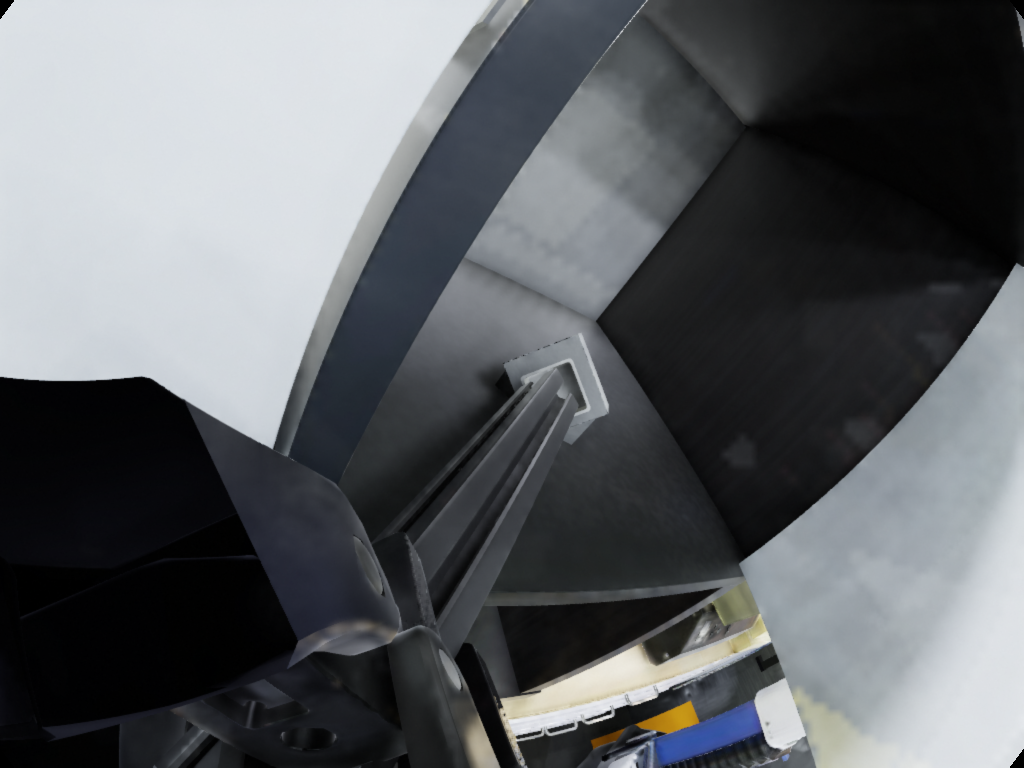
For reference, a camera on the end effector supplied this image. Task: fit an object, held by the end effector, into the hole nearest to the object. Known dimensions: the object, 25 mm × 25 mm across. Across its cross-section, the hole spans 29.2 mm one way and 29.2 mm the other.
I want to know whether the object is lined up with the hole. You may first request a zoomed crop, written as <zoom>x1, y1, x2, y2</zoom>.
<zoom>490, 330, 640, 480</zoom>
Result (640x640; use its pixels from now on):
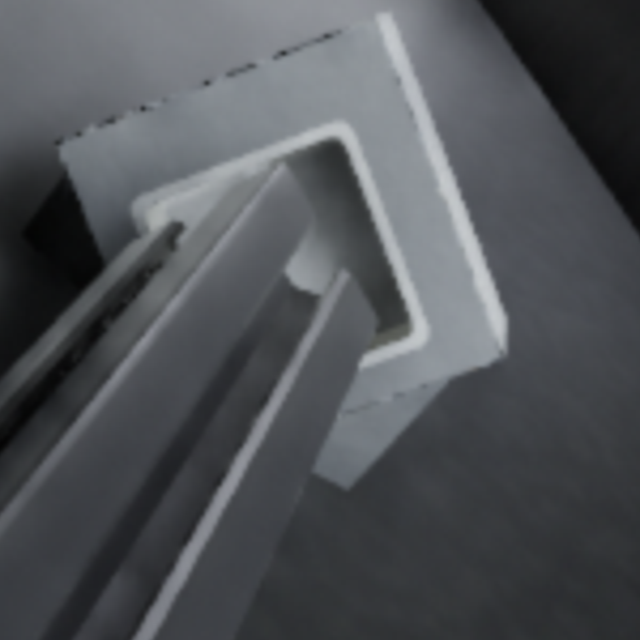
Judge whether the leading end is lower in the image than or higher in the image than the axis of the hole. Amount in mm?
0 mm
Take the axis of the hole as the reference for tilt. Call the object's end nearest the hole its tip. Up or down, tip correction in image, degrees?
Down 8.4°
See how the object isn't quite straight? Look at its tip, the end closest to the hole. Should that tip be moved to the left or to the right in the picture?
Left
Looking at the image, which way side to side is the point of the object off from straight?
Right
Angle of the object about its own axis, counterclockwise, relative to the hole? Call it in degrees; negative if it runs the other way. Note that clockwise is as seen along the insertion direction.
8.7
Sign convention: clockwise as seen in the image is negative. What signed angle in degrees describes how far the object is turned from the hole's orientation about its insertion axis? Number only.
8.7
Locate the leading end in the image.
(251, 286)
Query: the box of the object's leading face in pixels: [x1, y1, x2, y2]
[121, 158, 382, 408]
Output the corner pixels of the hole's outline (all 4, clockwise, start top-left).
(142, 208), (340, 132), (417, 334), (219, 405)
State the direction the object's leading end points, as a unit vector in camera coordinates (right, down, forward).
[0.29, -0.28, 0.92]
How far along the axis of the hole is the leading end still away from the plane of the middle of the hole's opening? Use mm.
Unclear when looking along the axis: roughly 9 to 35 mm. A side view would help.
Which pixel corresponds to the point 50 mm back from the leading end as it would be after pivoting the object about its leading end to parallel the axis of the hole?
(183, 367)
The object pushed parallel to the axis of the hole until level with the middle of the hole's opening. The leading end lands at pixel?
(265, 269)
